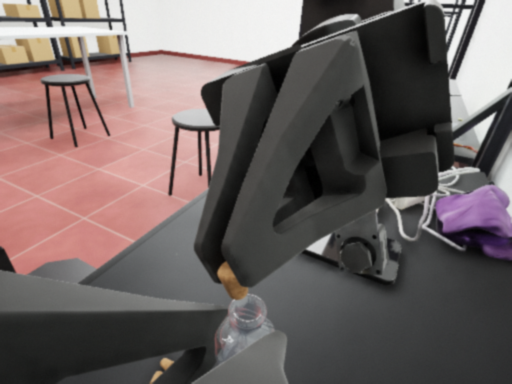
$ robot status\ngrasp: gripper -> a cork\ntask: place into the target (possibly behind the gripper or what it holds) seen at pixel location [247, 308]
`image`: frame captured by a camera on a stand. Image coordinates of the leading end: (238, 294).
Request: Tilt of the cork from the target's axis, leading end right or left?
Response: right
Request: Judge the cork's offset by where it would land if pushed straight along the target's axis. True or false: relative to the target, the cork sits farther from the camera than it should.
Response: True
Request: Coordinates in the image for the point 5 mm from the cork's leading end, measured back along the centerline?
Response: (235, 280)
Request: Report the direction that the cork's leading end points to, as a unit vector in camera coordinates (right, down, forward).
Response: [0.16, 0.87, 0.46]
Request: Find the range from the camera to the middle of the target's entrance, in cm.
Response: 8.6 cm
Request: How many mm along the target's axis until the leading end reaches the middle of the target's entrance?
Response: 1 mm
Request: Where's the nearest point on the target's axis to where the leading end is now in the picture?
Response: (248, 305)
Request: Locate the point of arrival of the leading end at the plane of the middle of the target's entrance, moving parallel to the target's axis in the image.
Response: (238, 296)
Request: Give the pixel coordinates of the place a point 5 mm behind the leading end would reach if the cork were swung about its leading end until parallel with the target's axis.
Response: (239, 281)
